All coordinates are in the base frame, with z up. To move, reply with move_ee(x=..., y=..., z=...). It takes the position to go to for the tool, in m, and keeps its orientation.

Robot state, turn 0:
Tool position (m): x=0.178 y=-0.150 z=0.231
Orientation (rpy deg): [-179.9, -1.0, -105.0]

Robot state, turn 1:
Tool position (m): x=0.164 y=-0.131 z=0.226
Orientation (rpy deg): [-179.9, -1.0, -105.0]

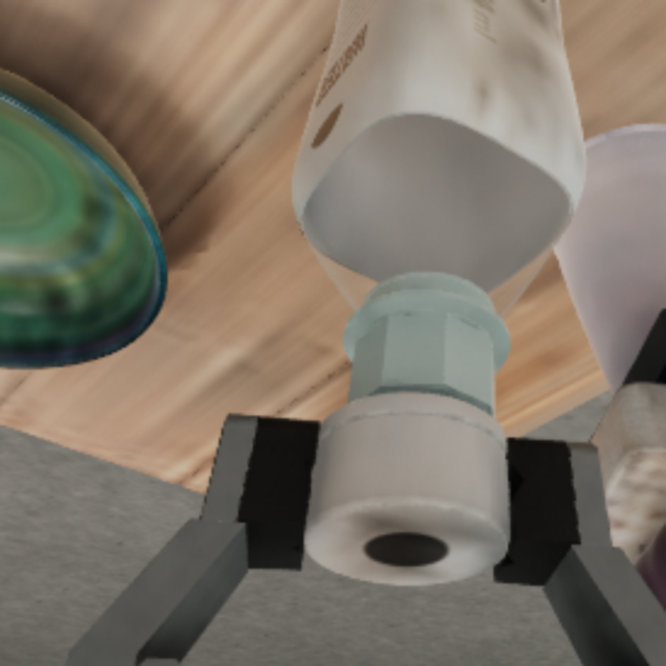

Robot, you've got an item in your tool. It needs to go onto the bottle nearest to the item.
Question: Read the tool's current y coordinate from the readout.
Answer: -0.131 m

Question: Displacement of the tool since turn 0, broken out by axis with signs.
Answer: x=-0.014 y=0.019 z=-0.005

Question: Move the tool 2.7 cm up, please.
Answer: move_ee(x=0.164, y=-0.131, z=0.253)
